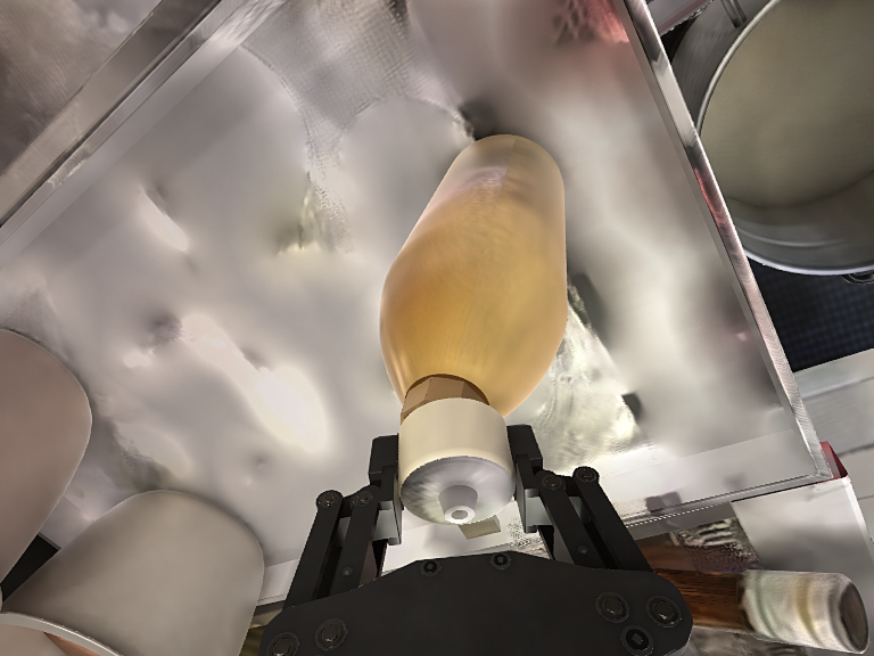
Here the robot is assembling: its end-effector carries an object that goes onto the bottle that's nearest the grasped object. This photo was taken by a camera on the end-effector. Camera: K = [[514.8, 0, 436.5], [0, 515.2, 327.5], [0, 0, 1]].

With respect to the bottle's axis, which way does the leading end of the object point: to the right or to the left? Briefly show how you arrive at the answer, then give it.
Leading end at (452, 434)
30 mm back along its center line: (459, 511)
If it were straight, that would be at (436, 505)
The difference has a component of 23.1 px to the right
At about 3.43 px/mm, that's 23.1 / 3.43 = 6.7 mm
Its tail end leans asin(6.7 / 30) = 13° that way, so its leading end points to the left
Final answer: Left
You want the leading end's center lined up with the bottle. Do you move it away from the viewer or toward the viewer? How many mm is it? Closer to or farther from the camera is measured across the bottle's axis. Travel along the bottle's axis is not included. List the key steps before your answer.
Leading end at (452, 434), bottle at (440, 433)
Gap along the axis ≈ 5.8 mm
Pushed straight on, it lands at (455, 422)
Its miss has a component of 14.2 px toward the viewer
Scale that way ≈ 2.06 px/mm
Offset = 14.2 / 2.06 = 6.9 mm
Final answer: 6.9 mm away
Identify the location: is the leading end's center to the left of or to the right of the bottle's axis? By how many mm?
4.3 mm right
